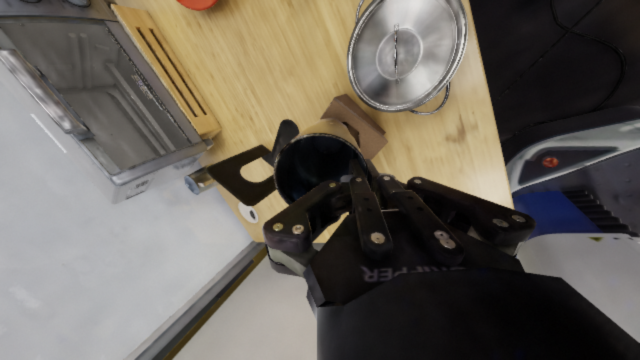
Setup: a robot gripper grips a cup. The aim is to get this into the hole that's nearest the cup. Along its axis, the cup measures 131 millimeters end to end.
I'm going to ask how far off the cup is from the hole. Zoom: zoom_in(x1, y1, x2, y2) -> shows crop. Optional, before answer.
zoom_in(270, 70, 380, 180)
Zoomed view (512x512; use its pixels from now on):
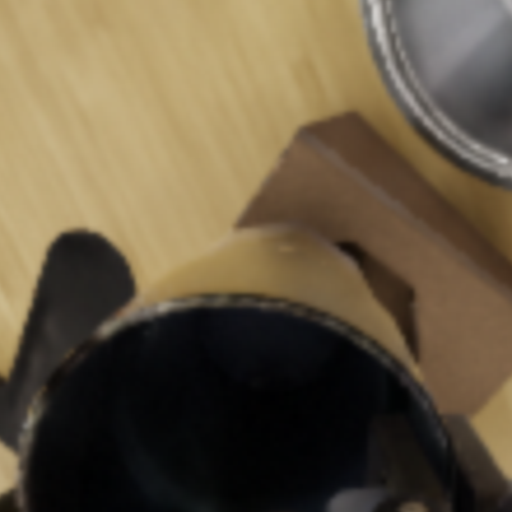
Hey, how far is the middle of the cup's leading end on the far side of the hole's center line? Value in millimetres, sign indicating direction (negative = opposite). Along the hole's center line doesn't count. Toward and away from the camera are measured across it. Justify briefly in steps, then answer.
Leading end at (277, 310), hole at (324, 340)
Gap along the axis ≈ 4.1 mm
Pushed straight in, it lands at (277, 306)
Its miss has a component of 30.2 px toward the camera
Scale that way ≈ 3.16 px/mm
Offset = 30.2 / 3.16 = 9.6 mm
So: -9.6
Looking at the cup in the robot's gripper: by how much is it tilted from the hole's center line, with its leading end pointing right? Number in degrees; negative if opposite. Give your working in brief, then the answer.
Leading end at (277, 310)
50 mm back along its center line: (265, 363)
If it were straight, that would be at (267, 364)
The difference has a component of 1.9 px left
At about 3.93 px/mm, that's 1.9 / 3.93 = 0.5 mm
Its rear end leans asin(0.5 / 50) = 1° that way, so its leading end points right
So: 1
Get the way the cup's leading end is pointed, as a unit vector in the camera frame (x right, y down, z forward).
[0.10, -0.48, 0.87]
